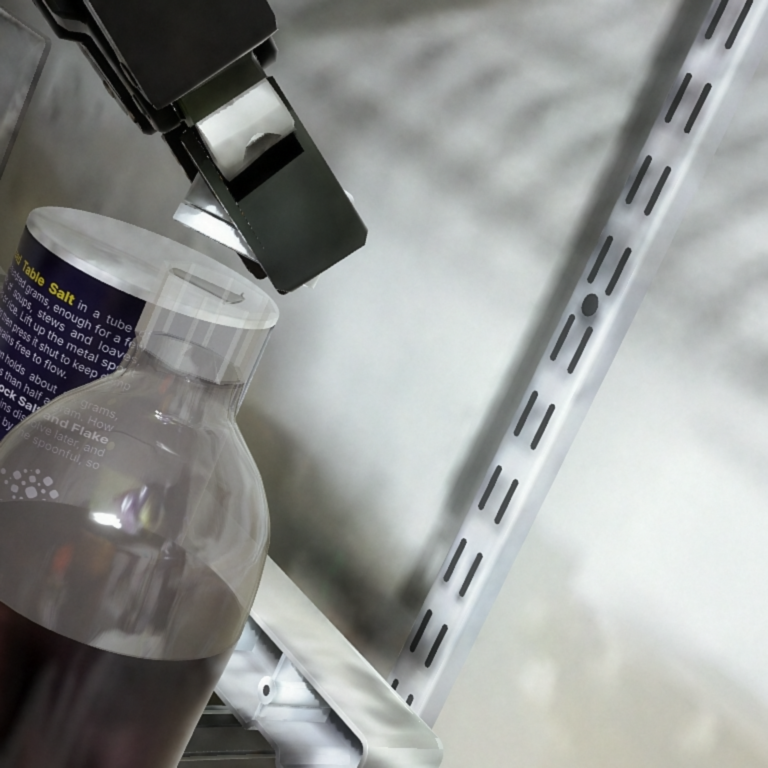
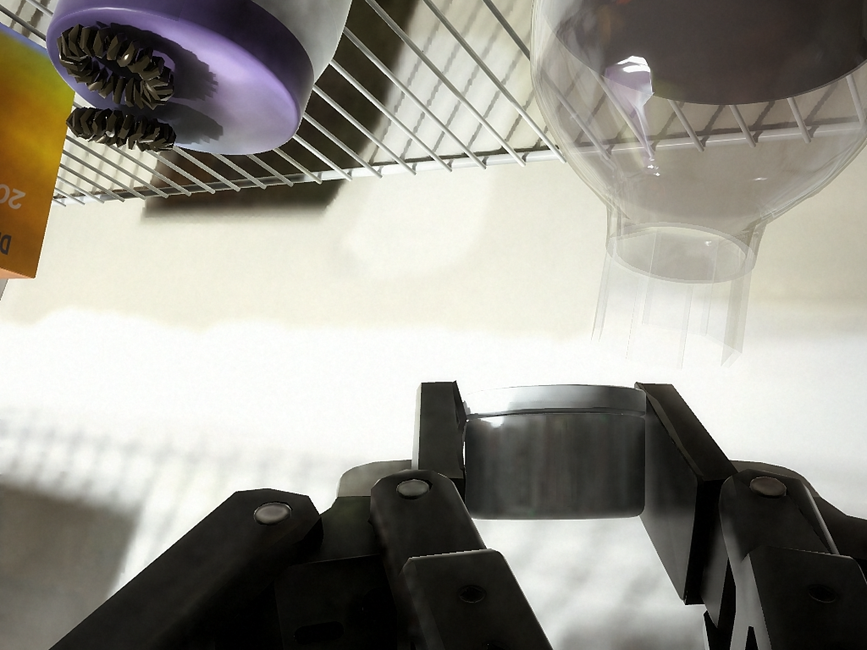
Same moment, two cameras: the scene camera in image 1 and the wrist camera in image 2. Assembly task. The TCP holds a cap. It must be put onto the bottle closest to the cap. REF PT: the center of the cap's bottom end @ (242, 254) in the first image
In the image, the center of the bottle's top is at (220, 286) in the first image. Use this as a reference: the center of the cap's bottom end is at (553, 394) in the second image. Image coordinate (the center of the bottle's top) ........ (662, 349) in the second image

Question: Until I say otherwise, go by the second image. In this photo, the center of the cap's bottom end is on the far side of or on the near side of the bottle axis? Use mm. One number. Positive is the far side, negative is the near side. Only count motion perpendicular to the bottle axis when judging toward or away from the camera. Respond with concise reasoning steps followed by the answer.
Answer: The second image: leading end at (553, 394), bottle at (662, 349)
The first image: leading end at (242, 254), bottle at (220, 286)
Let g be the gap along the axis, d the offset away from the second image's camera, and s the offset to the right in the second image
s ≈ -17.1 mm
In the second image it looks 10.5 mm out along the axis: 0.96 g + 0.3 d + 0.02 s = 10.5
In the first image it looks 1.8 mm across the axis (right is positive): 0.96 d - 0.29 s = 1.8
Solving: g = 12.3 mm, d = -3.3 mm
Final answer: -3.3

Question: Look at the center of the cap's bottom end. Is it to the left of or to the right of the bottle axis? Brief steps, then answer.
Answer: Leading end at (553, 394), bottle at (662, 349)
Gap along the axis ≈ 12.3 mm
Pushed straight on, it lands at (565, 327)
Its miss has a component of 99.5 px left
Scale that way ≈ 5.81 px/mm
Offset = 99.5 / 5.81 = 17.1 mm
Final answer: Left

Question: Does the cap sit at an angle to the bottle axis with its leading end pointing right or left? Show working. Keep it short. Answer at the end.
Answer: Leading end at (553, 394)
20 mm back along its center line: (557, 513)
If it were straight, that would be at (531, 510)
The difference has a component of 25.7 px right
At about 6.07 px/mm, that's 25.7 / 6.07 = 4.2 mm
Its back end leans asin(4.2 / 20) = 12° that way, so its leading end points left
Final answer: Left

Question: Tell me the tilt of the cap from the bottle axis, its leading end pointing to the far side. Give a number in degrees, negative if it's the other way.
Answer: -8

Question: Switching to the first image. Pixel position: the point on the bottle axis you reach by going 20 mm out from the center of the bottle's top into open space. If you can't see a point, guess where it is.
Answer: (255, 201)

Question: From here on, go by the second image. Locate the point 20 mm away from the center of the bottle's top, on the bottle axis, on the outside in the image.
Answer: (645, 461)

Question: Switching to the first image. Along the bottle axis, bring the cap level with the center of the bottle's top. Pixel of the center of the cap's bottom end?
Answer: (220, 308)

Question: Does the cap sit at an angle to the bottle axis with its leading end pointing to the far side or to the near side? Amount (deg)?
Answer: 14° to the near side
